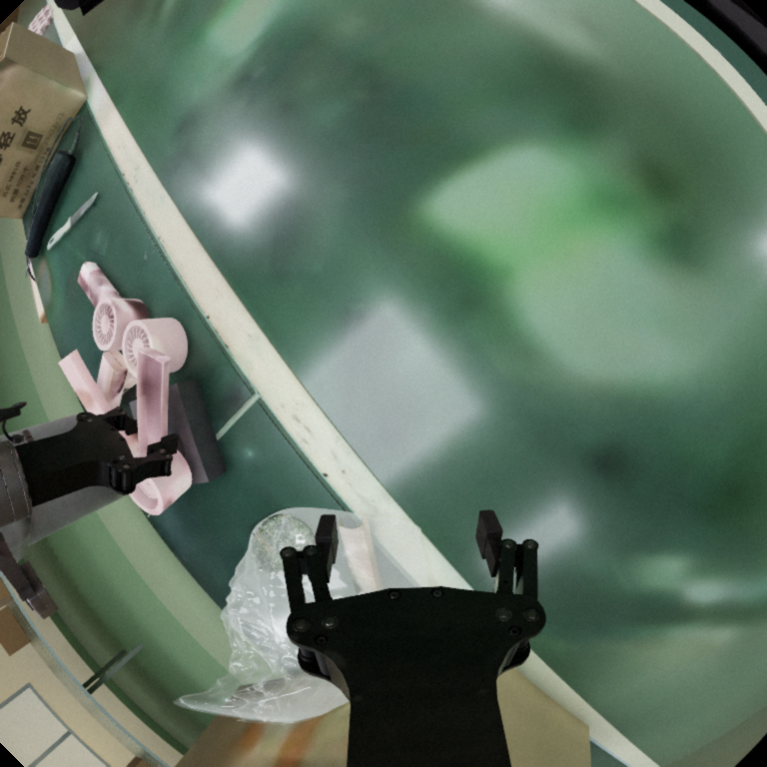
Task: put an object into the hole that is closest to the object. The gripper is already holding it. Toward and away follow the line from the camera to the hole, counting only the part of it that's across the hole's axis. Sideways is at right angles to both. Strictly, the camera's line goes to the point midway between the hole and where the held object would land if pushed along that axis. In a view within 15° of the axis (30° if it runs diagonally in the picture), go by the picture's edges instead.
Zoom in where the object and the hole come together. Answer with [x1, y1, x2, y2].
[110, 410, 250, 550]
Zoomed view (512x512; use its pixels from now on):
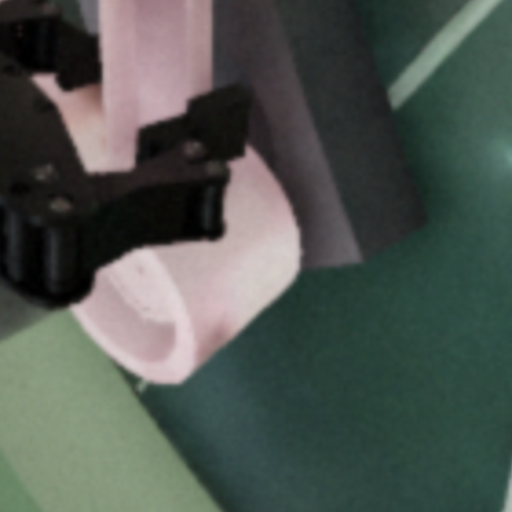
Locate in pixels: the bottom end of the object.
[222, 205]
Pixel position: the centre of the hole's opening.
[202, 133]
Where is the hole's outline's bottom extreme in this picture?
[245, 232]
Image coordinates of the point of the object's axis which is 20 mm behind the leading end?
[179, 239]
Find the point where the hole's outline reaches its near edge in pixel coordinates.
[261, 105]
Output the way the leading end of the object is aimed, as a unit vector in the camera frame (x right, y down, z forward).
[0.21, -0.31, 0.93]
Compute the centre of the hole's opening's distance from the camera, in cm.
41.8 cm
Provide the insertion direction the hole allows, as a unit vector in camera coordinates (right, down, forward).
[0.24, -0.16, 0.96]
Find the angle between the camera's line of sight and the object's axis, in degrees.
56
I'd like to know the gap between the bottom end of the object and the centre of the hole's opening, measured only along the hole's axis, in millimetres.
8
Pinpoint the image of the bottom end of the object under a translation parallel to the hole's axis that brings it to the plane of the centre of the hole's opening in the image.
[241, 196]
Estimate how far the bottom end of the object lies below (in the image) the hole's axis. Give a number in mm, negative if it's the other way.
22
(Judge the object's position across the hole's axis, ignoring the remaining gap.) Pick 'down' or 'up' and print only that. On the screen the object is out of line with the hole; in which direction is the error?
down
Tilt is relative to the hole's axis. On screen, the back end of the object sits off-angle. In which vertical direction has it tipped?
Down
